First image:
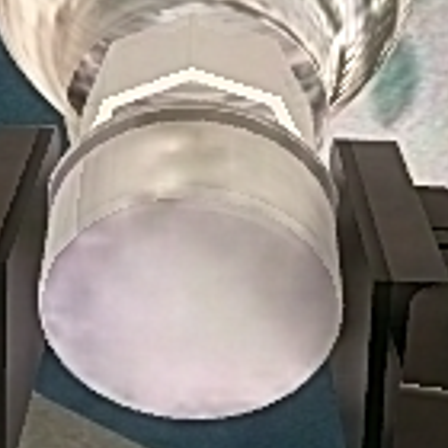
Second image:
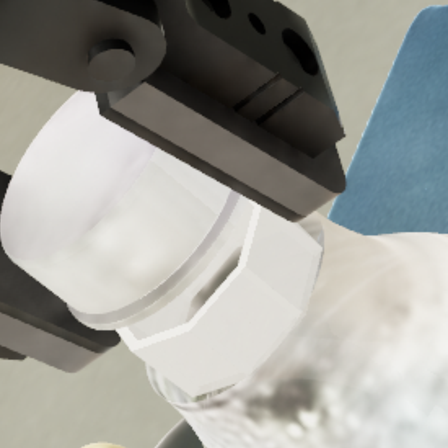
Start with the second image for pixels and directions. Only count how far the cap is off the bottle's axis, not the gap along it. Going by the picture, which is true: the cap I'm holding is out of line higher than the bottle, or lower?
higher

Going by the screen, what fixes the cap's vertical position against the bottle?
Bring it lower

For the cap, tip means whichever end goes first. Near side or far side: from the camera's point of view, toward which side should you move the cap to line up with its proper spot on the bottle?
Near side

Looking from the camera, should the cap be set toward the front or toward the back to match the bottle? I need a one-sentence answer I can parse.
It should be set toward the front.

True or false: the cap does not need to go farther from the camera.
True
